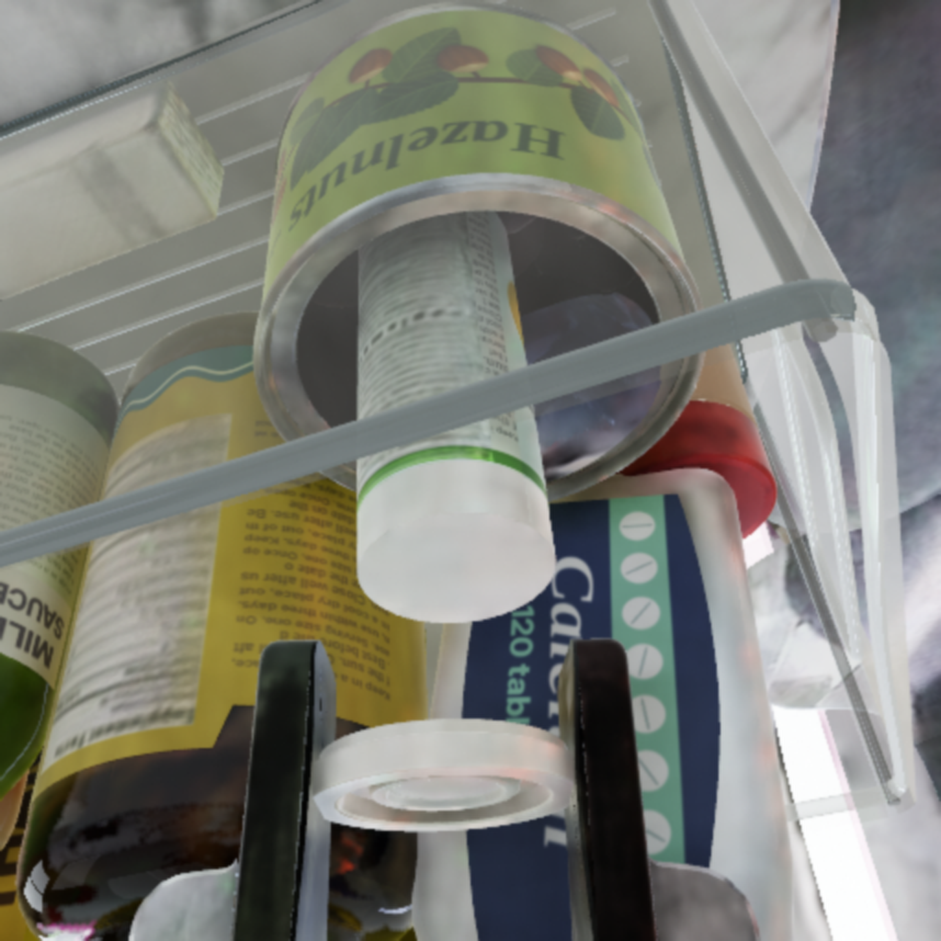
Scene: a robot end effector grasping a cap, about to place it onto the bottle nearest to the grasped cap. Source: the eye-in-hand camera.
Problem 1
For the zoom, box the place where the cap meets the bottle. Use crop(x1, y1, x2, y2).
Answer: crop(180, 400, 680, 900)
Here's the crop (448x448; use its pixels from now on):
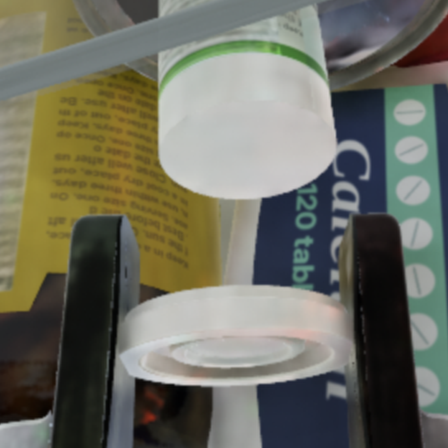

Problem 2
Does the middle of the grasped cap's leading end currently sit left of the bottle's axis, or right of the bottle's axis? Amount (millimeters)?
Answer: 3.2 mm left

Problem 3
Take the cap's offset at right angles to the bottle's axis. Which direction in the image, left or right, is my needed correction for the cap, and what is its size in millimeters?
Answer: Right, 3.2 mm

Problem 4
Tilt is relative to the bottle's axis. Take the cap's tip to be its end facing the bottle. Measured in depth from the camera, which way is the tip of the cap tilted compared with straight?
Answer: Toward the camera

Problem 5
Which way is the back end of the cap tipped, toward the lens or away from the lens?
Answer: Away from the lens

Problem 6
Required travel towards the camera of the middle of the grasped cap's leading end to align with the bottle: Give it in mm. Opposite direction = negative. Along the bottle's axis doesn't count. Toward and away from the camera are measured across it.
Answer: -0.7
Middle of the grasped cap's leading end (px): x=236, y=318
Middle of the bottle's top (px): x=248, y=154
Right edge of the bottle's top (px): x=337, y=148
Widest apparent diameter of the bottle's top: 179 px
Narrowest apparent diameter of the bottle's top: 99 px
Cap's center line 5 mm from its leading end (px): x=237, y=354
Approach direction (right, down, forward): [-0.06, -0.77, 0.64]
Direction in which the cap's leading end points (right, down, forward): [-0.04, -0.85, 0.52]
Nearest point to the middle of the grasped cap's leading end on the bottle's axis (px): x=259, y=319
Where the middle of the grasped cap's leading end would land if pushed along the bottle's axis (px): x=228, y=153
